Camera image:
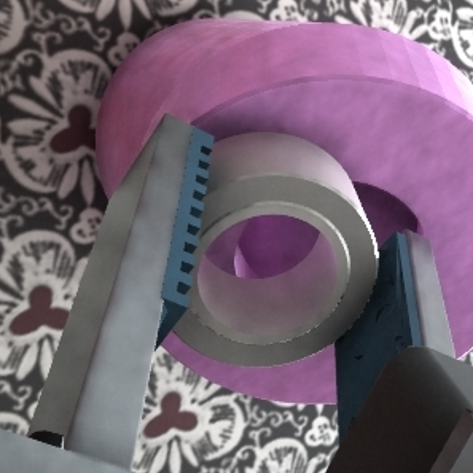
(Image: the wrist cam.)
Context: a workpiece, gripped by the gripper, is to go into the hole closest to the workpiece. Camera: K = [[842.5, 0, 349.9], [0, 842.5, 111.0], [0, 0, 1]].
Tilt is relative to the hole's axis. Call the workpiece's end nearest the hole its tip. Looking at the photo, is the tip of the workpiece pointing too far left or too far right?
It's pointing too far left.

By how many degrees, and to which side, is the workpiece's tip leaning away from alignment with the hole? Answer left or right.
5 degrees, left

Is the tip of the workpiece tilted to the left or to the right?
The tip is tilted to the left.

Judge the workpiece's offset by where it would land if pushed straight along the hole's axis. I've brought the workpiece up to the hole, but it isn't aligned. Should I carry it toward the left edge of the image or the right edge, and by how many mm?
The right edge, 14.0 mm

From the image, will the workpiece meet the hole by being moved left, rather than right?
No

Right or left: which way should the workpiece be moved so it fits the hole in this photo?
right

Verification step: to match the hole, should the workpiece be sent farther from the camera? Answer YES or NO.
YES

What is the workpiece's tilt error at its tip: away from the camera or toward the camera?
The tip is off by 8° away from the camera.

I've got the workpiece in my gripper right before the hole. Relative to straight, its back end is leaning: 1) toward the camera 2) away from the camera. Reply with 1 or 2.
1

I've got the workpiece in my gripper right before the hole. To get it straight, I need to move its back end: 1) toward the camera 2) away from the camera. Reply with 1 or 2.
2
